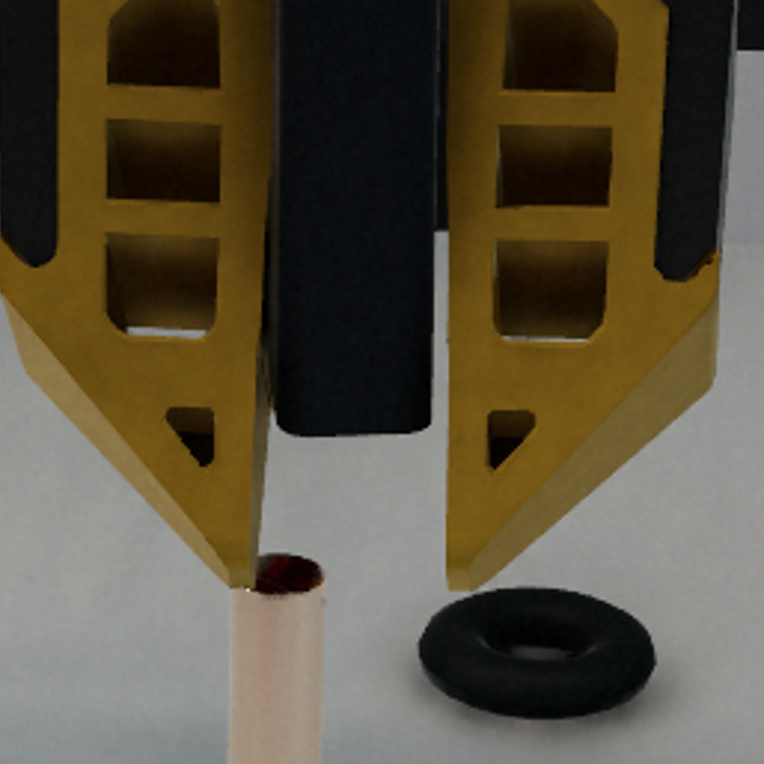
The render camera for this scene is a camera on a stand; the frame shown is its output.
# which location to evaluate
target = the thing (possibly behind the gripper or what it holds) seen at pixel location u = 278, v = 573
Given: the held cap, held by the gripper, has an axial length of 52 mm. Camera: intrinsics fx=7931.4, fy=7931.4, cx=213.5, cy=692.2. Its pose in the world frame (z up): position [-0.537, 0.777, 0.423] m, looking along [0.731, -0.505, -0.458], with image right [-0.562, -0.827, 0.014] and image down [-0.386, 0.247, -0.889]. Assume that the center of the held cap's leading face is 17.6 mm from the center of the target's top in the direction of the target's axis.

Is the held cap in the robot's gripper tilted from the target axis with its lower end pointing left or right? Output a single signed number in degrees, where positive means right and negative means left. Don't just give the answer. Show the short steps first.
Lower end at (350, 400)
30 mm back along its center line: (353, 113)
If it were straight, that would be at (357, 109)
The difference has a component of 3.8 px left
At about 10.7 px/mm, that's 3.8 / 10.7 = 0.4 mm
Its upper end leans asin(0.4 / 30) = 1° that way, so its lower end points right
Final answer: +1
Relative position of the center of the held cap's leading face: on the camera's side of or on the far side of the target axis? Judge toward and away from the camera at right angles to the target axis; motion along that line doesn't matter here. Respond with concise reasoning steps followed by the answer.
Lower end at (350, 400), target at (278, 573)
Gap along the axis ≈ 17.6 mm
Pushed straight on, it lands at (346, 566)
Its miss has a component of 9.1 px away from the camera
Scale that way ≈ 4.62 px/mm
Offset = 9.1 / 4.62 = 2.0 mm
Final answer: Far side
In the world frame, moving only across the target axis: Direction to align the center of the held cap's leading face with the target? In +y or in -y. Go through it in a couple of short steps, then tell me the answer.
Move right ≈ -6.5 mm, along [-0.58, -0.81, 0.00]
Move away from the camera ≈ -2.0 mm, along [0.81, -0.58, 0.00]
y: -6.5 × -0.81 + -2.0 × -0.58 = 6.4 mm
Final answer: +y
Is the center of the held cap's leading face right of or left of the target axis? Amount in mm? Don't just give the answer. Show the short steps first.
Lower end at (350, 400), target at (278, 573)
Gap along the axis ≈ 17.6 mm
Pushed straight on, it lands at (346, 566)
Its miss has a component of 67.3 px right
Scale that way ≈ 10.4 px/mm
Offset = 67.3 / 10.4 = 6.5 mm
Final answer: Right, 6.5 mm
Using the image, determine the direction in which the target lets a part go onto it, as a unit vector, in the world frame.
[0.00, 0.00, -1.00]
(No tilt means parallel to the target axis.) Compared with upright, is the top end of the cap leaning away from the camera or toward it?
toward
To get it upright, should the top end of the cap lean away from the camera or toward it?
away
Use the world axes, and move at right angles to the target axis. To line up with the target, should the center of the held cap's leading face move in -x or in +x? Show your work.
Move right ≈ -6.5 mm, along [-0.58, -0.81, 0.00]
Move away from the camera ≈ -2.0 mm, along [0.81, -0.58, 0.00]
x: -6.5 × -0.58 + -2.0 × 0.81 = 2.1 mm
Final answer: +x
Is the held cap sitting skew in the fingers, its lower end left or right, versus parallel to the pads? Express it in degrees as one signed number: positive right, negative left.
0
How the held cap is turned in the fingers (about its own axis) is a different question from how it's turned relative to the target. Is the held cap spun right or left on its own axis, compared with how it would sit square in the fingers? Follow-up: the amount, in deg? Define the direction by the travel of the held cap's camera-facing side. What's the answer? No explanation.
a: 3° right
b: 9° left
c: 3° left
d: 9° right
d
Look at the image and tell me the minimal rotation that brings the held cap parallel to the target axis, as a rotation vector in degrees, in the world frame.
[2, 1, 0]
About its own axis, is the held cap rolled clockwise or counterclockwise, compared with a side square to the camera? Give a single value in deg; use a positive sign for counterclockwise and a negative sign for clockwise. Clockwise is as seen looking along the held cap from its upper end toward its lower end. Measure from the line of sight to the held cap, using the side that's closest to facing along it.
+6
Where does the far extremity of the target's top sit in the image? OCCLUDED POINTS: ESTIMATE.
(279, 552)
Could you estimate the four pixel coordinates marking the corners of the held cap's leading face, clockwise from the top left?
(266, 368), (419, 363), (435, 433), (279, 438)
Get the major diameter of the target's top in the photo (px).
97 px
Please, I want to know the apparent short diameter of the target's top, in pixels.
43 px
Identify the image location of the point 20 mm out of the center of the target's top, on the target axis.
(282, 385)
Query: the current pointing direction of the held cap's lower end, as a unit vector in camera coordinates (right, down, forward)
[0.00, 0.87, 0.48]
